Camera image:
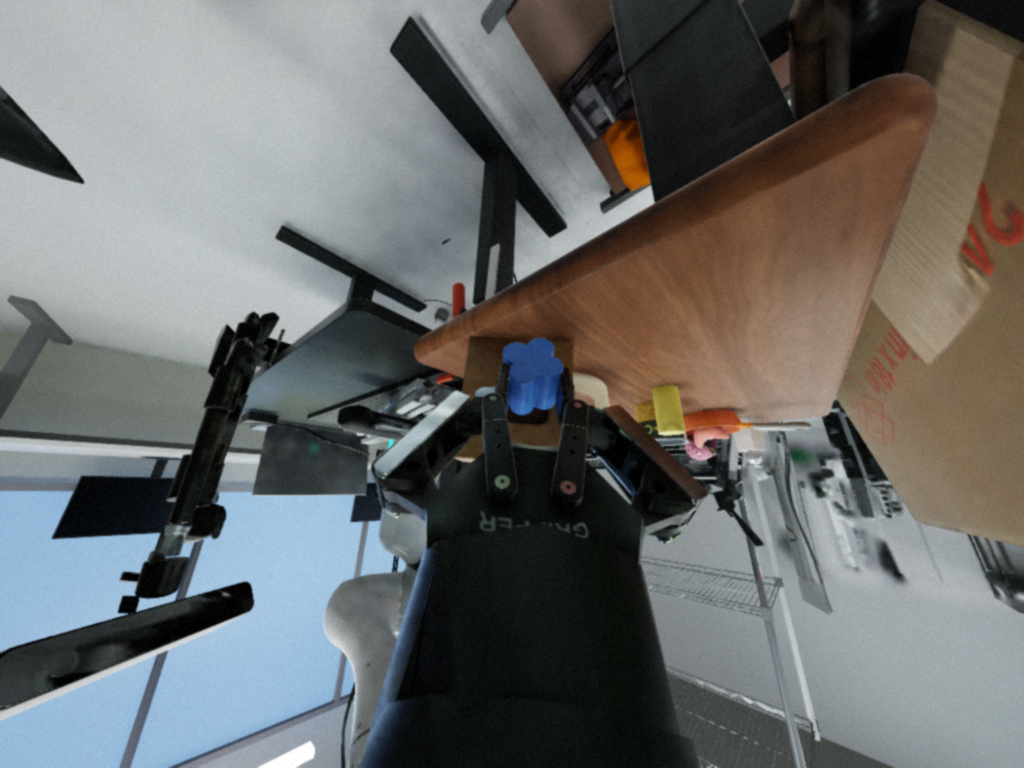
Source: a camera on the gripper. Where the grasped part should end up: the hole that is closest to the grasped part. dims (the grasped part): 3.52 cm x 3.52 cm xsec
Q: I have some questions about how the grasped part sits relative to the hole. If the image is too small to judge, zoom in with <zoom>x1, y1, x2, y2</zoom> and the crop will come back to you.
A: <zoom>500, 340, 610, 450</zoom>
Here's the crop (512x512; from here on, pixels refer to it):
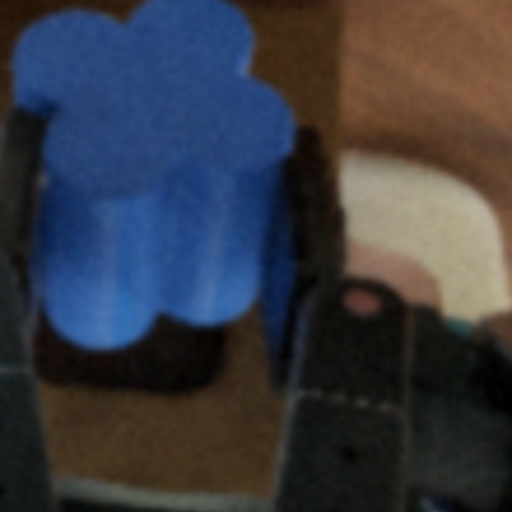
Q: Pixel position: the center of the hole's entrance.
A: [122, 278]
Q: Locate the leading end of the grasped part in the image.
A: [136, 247]
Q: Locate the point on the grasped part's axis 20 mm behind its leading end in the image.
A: [143, 172]
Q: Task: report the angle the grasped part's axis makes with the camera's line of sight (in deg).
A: 35
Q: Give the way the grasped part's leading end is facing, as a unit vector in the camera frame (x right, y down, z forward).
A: [-0.01, 0.59, 0.81]
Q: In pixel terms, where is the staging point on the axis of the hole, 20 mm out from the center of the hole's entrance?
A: [125, 244]
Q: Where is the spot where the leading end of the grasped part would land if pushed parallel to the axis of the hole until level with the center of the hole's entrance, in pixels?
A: [133, 279]
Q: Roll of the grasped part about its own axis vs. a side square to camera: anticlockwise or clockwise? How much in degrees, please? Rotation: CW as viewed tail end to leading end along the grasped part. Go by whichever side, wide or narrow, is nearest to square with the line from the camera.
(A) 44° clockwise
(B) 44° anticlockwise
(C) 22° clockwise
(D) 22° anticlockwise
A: D
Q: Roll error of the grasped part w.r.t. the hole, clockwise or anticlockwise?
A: anticlockwise
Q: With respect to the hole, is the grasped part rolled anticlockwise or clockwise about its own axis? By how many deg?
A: 20° anticlockwise
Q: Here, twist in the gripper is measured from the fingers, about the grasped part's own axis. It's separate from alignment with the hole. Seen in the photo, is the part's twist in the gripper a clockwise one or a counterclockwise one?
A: It's a counterclockwise twist.
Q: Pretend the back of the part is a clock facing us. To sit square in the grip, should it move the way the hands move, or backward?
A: It should move the way the hands move, 20°.
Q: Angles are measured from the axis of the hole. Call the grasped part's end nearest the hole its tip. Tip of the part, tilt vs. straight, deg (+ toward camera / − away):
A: 17°
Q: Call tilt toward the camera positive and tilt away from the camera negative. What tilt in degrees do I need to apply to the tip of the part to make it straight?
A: -17°
